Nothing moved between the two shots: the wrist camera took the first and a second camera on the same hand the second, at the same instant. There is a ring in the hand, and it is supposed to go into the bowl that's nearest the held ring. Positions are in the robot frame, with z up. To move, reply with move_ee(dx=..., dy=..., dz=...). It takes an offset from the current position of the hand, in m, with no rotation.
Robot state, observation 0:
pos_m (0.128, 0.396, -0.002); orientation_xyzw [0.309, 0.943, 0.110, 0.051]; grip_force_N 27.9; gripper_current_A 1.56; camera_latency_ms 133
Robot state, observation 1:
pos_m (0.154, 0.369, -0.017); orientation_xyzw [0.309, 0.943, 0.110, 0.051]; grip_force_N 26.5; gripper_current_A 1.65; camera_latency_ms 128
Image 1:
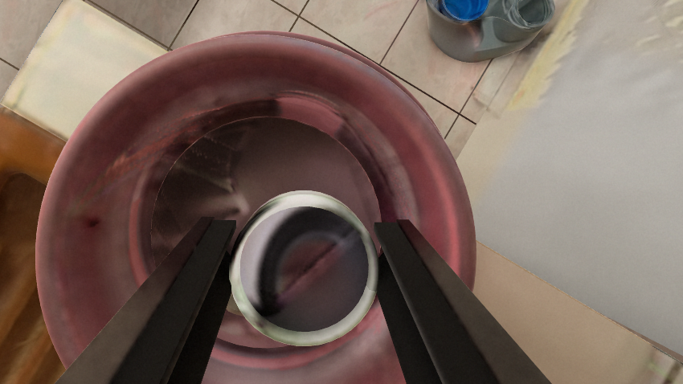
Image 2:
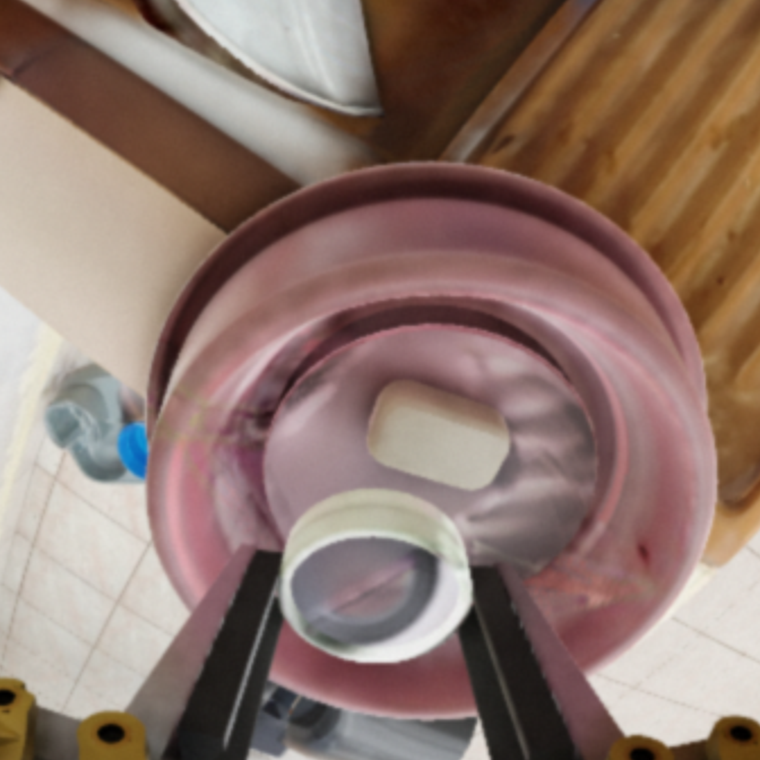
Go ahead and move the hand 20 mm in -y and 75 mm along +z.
move_ee(dx=0.000, dy=-0.020, dz=0.075)
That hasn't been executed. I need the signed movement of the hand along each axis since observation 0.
(0.026, -0.027, -0.015)
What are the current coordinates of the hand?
(0.154, 0.369, -0.017)
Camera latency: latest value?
128 ms
